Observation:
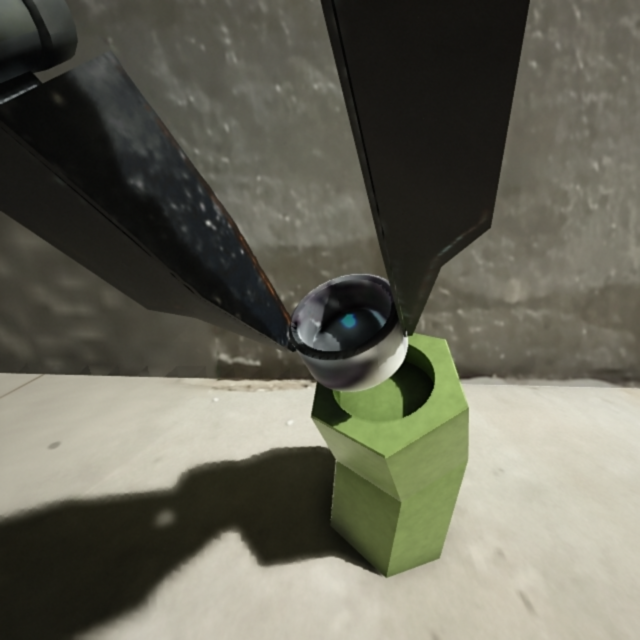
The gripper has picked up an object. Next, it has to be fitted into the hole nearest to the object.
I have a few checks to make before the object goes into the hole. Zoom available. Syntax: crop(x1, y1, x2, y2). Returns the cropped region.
crop(290, 240, 510, 460)
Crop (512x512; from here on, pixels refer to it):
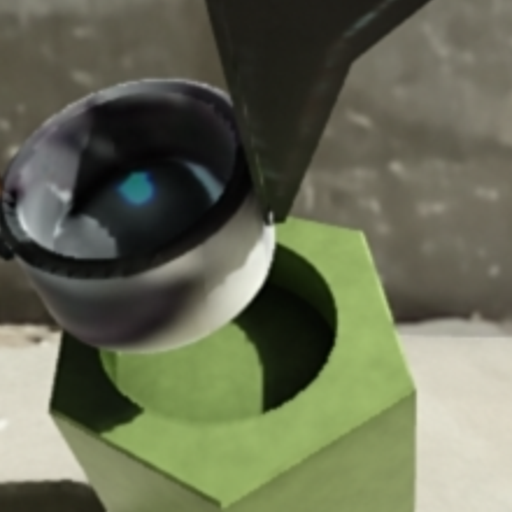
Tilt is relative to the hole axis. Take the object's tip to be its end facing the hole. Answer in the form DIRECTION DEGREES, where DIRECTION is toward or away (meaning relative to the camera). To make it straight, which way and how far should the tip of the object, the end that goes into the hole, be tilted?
toward 7
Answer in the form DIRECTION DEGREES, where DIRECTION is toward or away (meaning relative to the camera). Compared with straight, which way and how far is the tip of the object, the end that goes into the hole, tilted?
away 7
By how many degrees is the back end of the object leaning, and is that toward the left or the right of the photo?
2°, toward the left.
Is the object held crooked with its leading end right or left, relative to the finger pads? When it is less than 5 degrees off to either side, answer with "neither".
neither
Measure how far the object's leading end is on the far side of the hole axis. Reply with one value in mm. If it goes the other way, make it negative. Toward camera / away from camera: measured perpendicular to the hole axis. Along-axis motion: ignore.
3.5
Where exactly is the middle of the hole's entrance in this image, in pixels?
(210, 316)
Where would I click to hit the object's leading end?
(152, 249)
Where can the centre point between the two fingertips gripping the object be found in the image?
(133, 224)
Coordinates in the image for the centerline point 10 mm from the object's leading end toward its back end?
(130, 197)
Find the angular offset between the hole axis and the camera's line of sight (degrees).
40 degrees
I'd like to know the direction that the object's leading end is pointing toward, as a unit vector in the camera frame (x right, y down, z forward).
[0.34, 0.67, 0.66]
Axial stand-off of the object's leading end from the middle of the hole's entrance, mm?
10.8 mm
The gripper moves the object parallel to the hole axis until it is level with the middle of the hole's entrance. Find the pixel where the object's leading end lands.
(170, 305)
